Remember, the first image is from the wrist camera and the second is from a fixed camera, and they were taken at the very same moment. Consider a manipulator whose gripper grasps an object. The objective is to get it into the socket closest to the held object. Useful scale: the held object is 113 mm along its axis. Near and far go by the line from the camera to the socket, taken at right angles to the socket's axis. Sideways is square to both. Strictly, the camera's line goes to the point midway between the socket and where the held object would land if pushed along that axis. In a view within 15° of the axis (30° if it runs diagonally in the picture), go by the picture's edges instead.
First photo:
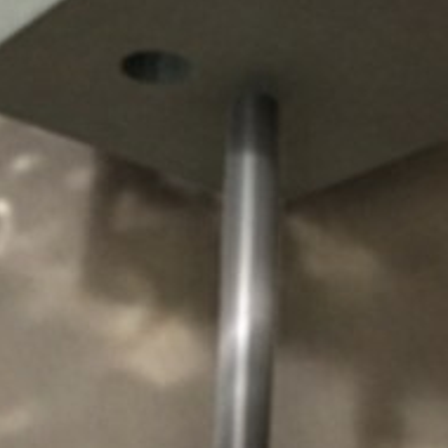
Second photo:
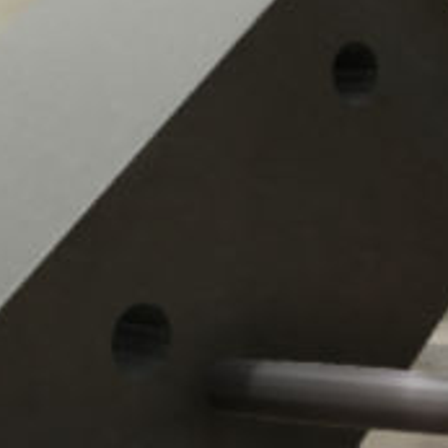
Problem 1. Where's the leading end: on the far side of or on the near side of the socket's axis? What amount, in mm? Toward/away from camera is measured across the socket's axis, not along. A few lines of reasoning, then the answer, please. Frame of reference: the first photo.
The first photo: leading end at (255, 97), socket at (156, 68)
The second photo: leading end at (216, 385), socket at (142, 339)
Let g be the gap along the axis, d the offset away from the first photo's camera, and s the offset to the right in the first photo
s ≈ 8.7 mm
In the first photo it looks 1.6 mm out along the axis: 0.89 g + 0.45 d - 0.02 s = 1.6
In the second photo it looks 2.4 mm across the axis (down is positive): 1.0 d + 0.01 s = 2.4
Solving: g = 0.8 mm, d = 2.3 mm
Final answer: 2.3 mm to the far side
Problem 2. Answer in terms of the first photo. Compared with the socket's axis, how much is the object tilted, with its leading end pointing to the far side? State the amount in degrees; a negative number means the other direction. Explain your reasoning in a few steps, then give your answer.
Leading end at (255, 97)
20 mm back along its center line: (250, 306)
If it were straight, that would be at (236, 314)
The difference has a component of 7.8 px to the near side
At about 3.85 px/mm, that's 7.8 / 3.85 = 2.0 mm
Its rear end leans asin(2.0 / 20) = 6° that way, so its leading end points to the far side
Final answer: 6
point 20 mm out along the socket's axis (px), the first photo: (133, 286)
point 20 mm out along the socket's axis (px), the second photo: (299, 374)
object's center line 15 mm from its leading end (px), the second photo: (343, 396)
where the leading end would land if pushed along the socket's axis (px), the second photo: (210, 384)
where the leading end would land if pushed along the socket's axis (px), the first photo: (255, 89)
